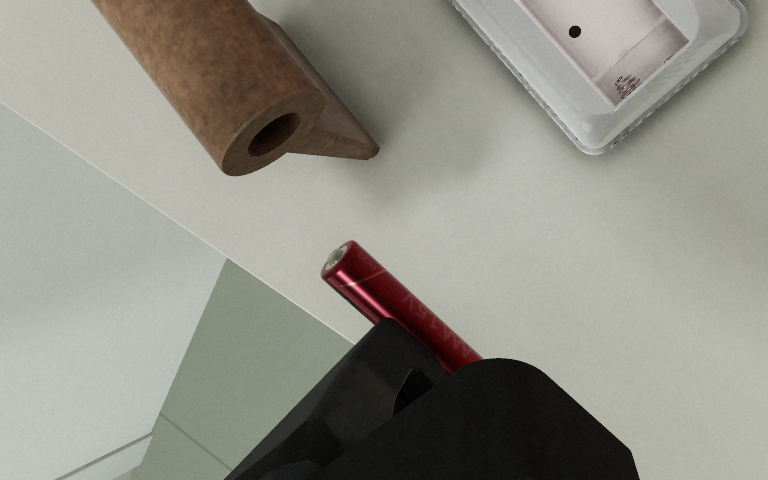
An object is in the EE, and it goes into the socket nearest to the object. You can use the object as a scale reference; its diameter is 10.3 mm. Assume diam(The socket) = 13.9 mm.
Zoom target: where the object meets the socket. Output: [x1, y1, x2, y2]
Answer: [140, 70, 500, 430]
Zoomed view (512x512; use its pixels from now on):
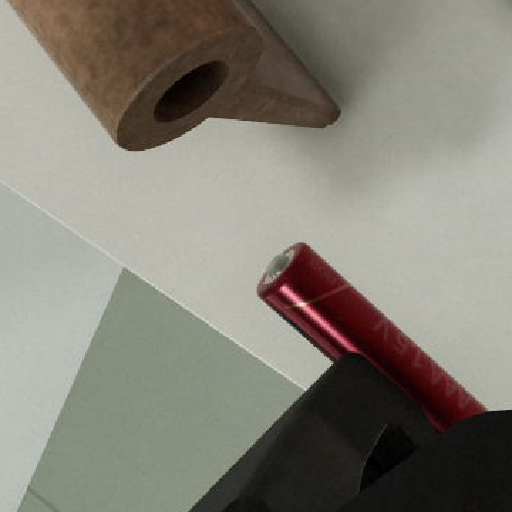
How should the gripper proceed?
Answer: Swing the object's rear end 9 degrees left and 27 degrees closer to the camera, pivoting on its leading end. Shift the object 5.9 mm right and 6.1 mm farther from the camera. Then guide it straight in.
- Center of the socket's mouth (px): [191, 92]
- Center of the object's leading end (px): [273, 261]
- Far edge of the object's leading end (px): [266, 256]
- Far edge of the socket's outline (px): [201, 105]
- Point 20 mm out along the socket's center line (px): [272, 193]
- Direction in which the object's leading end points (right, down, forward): [-0.70, -0.65, -0.28]
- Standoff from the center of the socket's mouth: 29.4 mm
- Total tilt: 28 degrees
